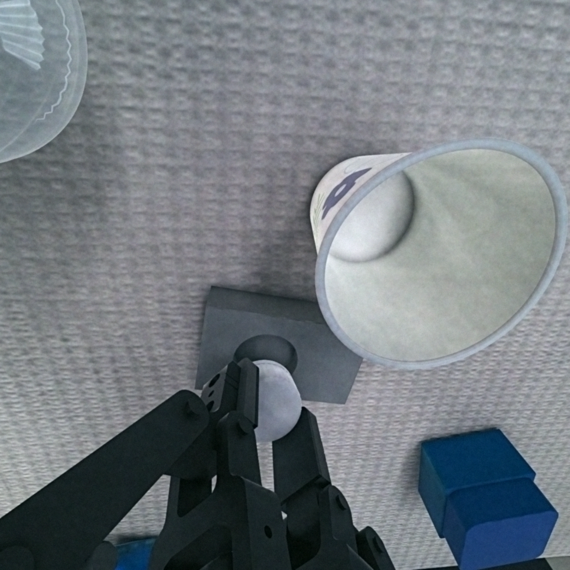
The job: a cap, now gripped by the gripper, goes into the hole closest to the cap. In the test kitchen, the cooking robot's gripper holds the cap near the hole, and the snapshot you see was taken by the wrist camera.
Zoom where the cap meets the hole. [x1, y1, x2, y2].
[200, 300, 340, 440]
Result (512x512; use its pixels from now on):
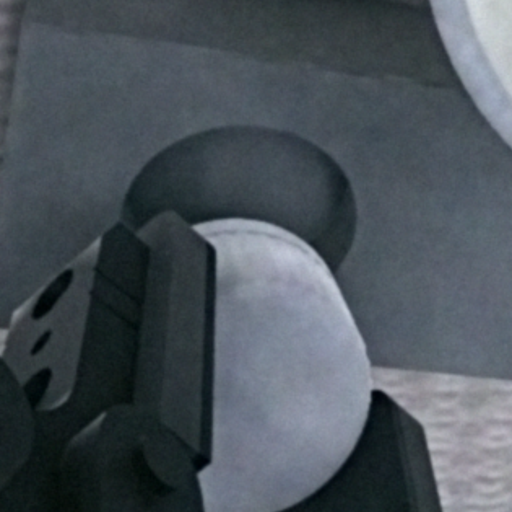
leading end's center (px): (224, 331)
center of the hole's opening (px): (239, 224)
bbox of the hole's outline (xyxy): [120, 125, 356, 314]
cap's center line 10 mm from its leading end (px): (236, 372)
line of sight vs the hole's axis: 39 deg
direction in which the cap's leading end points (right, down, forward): [-0.22, -0.18, 0.96]
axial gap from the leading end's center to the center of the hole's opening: 19.4 mm
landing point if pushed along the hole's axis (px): (221, 235)
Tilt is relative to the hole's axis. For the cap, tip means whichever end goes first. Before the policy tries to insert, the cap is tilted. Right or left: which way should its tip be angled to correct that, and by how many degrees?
Right, 8 degrees
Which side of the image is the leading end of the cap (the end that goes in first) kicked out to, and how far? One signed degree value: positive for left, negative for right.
8°
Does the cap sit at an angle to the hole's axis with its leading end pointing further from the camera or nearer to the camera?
further
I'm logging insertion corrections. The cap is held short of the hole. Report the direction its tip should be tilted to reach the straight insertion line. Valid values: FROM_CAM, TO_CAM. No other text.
TO_CAM
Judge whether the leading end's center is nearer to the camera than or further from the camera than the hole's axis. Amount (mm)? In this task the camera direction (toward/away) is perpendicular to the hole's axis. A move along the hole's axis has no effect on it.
1.9 mm further
